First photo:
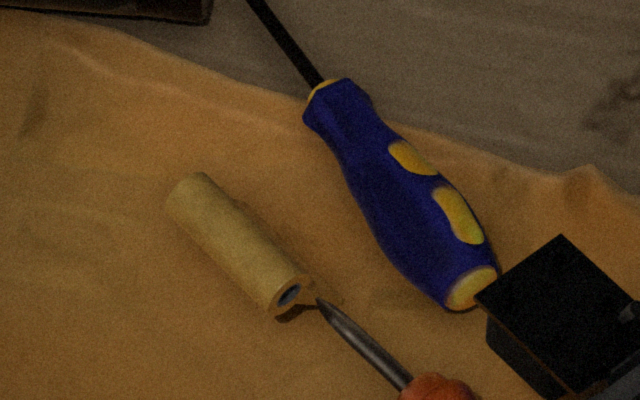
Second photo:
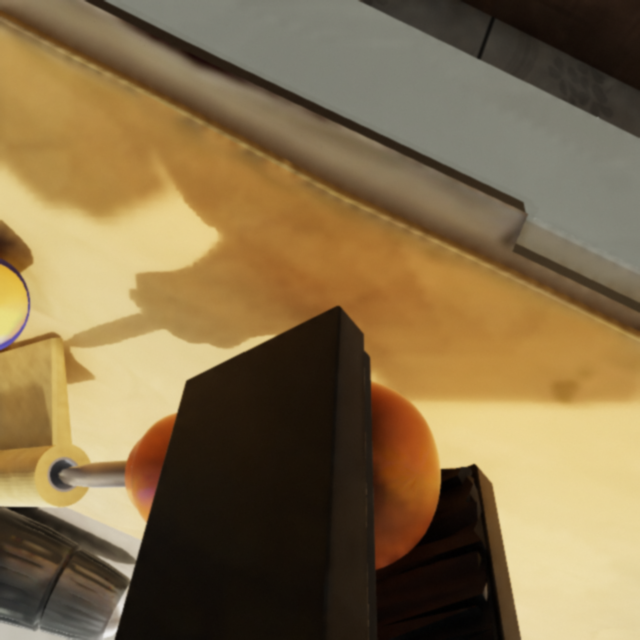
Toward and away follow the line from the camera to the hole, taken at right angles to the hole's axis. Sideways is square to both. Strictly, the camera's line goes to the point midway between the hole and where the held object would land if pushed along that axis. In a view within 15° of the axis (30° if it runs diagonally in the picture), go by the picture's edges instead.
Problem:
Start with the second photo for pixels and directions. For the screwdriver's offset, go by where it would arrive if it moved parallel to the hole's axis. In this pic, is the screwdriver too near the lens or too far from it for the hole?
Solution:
Too near
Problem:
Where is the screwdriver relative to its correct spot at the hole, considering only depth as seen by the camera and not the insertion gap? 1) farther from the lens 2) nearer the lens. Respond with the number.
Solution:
2
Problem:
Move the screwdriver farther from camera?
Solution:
Yes
